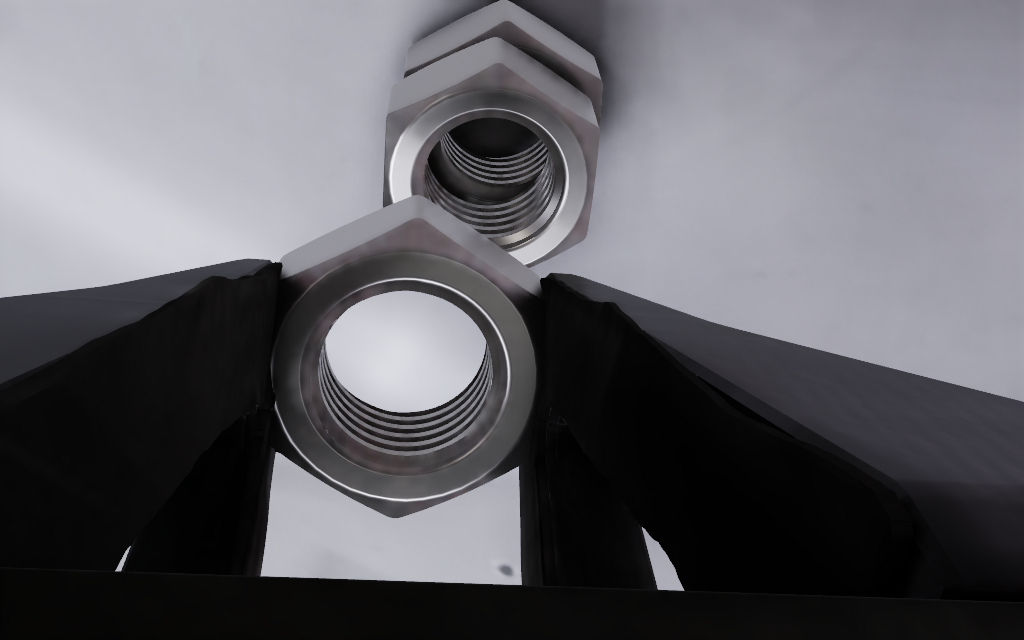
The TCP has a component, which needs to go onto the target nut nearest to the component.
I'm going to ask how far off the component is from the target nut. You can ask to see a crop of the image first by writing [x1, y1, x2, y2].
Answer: [140, 0, 770, 630]
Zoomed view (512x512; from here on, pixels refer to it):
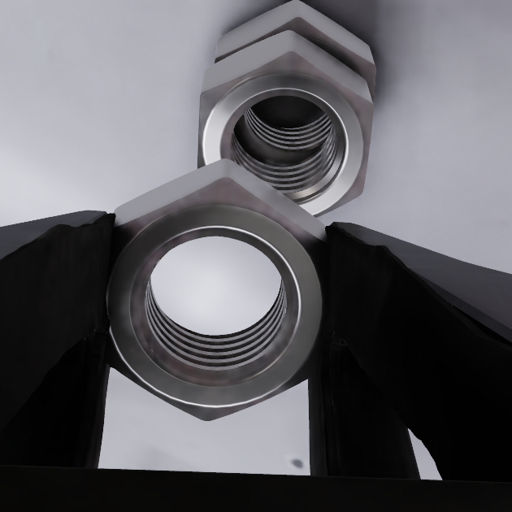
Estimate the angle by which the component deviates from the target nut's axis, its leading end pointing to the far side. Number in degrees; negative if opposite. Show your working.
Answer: Leading end at (216, 271)
10 mm back along its center line: (216, 301)
If it were straight, that would be at (212, 320)
The difference has a component of 17.3 px to the near side
At about 8.16 px/mm, that's 17.3 / 8.16 = 2.1 mm
Its tail end leans asin(2.1 / 10) = 12° that way, so its leading end points to the far side
=> 12
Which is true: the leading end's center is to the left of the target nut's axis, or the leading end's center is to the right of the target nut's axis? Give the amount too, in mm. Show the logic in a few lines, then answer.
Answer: Leading end at (216, 271), target nut at (283, 148)
Gap along the axis ≈ 27.6 mm
Pushed straight on, it lands at (224, 171)
Its miss has a component of 58.4 px left
Scale that way ≈ 7.34 px/mm
Offset = 58.4 / 7.34 = 8.0 mm
=> Left, 8.0 mm
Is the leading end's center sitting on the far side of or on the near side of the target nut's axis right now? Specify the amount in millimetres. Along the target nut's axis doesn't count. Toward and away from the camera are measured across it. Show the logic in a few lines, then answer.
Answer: Leading end at (216, 271), target nut at (283, 148)
Gap along the axis ≈ 27.6 mm
Pushed straight on, it lands at (224, 171)
Its miss has a component of 23.4 px to the far side
Scale that way ≈ 6.75 px/mm
Offset = 23.4 / 6.75 = 3.5 mm
=> Far side, 3.5 mm
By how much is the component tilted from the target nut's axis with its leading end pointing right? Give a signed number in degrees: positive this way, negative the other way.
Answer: -2
